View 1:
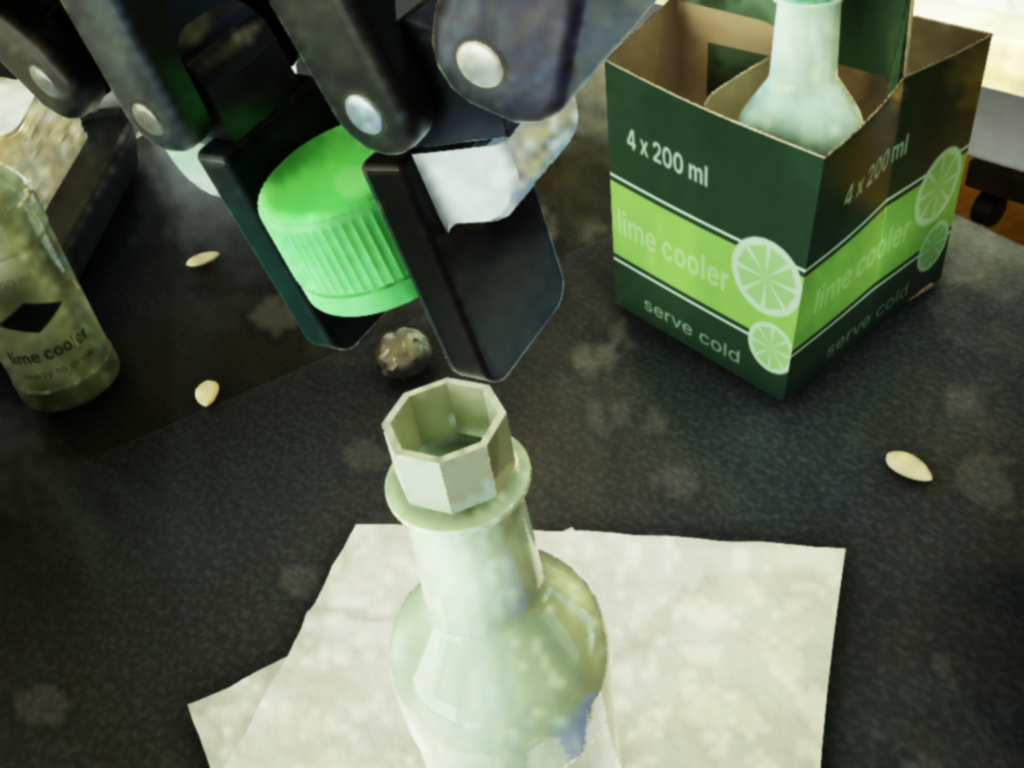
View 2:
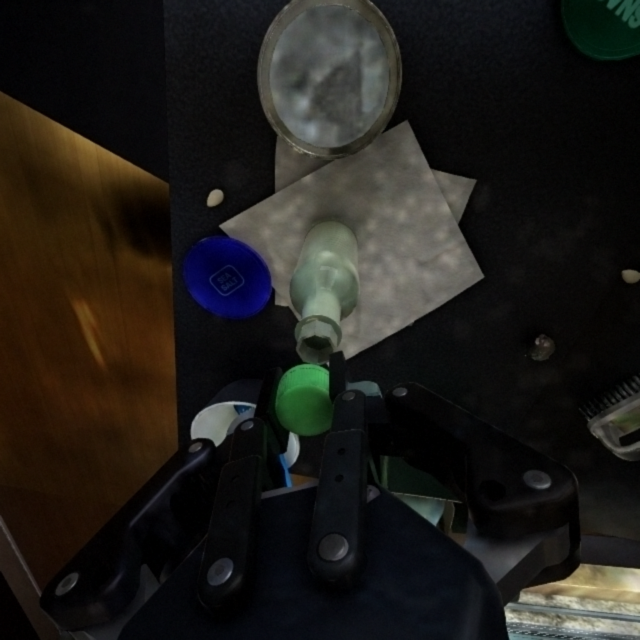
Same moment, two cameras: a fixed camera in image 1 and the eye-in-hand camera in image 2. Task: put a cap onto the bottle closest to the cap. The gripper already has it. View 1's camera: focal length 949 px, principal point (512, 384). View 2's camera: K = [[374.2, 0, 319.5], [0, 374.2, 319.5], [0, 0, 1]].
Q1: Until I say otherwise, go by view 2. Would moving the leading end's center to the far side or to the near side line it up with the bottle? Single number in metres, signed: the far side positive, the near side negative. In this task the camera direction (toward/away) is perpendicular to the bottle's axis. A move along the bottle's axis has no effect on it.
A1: 0.0026
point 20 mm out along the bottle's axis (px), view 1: (421, 323)
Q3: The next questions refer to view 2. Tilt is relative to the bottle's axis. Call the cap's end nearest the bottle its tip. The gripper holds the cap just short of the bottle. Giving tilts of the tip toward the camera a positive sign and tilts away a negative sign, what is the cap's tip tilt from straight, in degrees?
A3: -11°
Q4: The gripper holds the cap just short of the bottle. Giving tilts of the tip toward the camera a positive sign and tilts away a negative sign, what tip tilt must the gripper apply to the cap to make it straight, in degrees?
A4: +11°
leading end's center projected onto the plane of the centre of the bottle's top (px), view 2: (315, 345)
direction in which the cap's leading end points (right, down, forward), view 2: [-0.01, -0.37, 0.93]
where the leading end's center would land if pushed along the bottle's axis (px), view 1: (431, 427)
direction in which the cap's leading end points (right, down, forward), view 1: [0.31, 0.69, 0.65]
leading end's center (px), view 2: (308, 390)
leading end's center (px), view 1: (389, 255)
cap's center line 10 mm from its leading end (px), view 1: (360, 198)
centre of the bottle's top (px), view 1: (442, 418)
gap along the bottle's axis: 0.0338 m
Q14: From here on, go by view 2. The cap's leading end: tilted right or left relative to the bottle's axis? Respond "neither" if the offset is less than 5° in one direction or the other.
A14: neither
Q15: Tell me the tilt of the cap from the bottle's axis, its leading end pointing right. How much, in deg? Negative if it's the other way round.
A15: -4
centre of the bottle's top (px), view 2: (316, 349)
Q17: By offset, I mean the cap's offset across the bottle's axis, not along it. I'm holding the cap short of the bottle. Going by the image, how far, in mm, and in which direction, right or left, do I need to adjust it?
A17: 0.7 mm, right
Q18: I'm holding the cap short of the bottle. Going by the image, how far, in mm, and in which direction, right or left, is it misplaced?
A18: 0.7 mm, left
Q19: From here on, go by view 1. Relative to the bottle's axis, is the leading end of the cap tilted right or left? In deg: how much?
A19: right, 12°
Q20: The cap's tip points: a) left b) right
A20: b
